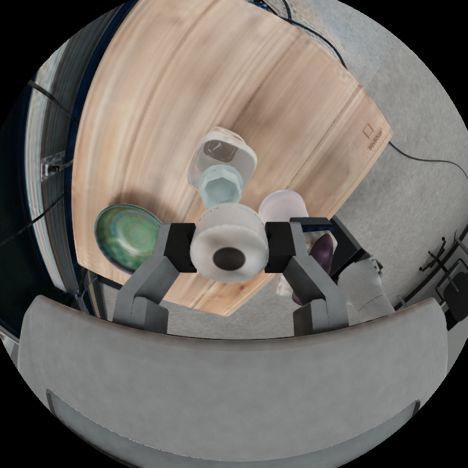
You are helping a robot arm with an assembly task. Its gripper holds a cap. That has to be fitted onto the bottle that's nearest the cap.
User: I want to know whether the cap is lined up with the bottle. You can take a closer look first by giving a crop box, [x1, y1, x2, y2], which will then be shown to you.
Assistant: [160, 160, 300, 300]
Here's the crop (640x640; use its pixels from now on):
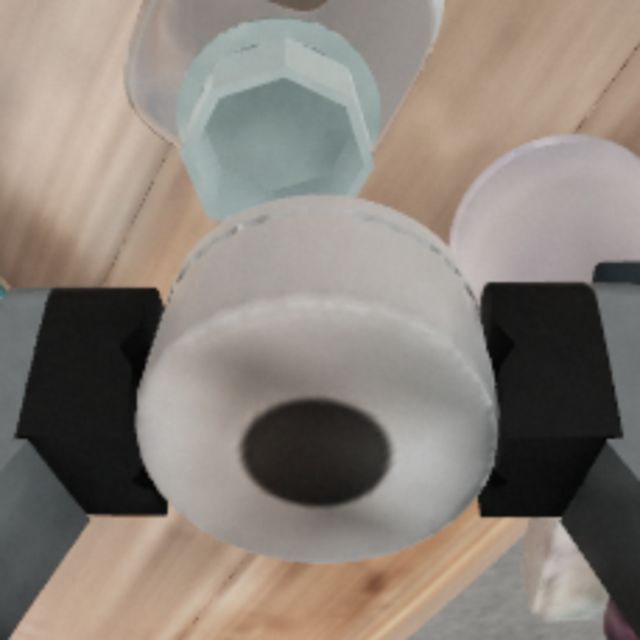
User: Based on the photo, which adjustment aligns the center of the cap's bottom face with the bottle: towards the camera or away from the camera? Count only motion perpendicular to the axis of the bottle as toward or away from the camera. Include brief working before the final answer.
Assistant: Leading end at (322, 333), bottle at (277, 158)
Gap along the axis ≈ 34.4 mm
Pushed straight on, it lands at (312, 181)
Its miss has a component of 23.7 px away from the camera
Scale that way ≈ 6.64 px/mm
Offset = 23.7 / 6.64 = 3.6 mm
So: towards
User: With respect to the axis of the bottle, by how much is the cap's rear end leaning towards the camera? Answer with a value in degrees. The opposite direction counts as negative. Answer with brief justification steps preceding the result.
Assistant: If it were straight, the cap would be seen about 37° from end-on
It's seen about 36° from end-on
Its rear end leans 37 - 36 = 1° towards the camera, so its leading end points away from the camera
So: 1
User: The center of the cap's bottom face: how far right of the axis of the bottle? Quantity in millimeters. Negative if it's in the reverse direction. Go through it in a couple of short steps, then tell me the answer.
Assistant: Leading end at (322, 333), bottle at (277, 158)
Gap along the axis ≈ 34.4 mm
Pushed straight on, it lands at (312, 181)
Its miss has a component of 33.9 px right
Scale that way ≈ 7.4 px/mm
Offset = 33.9 / 7.4 = 4.6 mm
So: 4.6
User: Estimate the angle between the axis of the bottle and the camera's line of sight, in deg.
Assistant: 25
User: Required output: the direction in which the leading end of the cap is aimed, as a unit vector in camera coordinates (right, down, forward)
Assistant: [0.02, -0.60, 0.80]
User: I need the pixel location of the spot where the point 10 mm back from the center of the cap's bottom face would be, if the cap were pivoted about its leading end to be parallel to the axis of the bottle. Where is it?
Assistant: (327, 399)
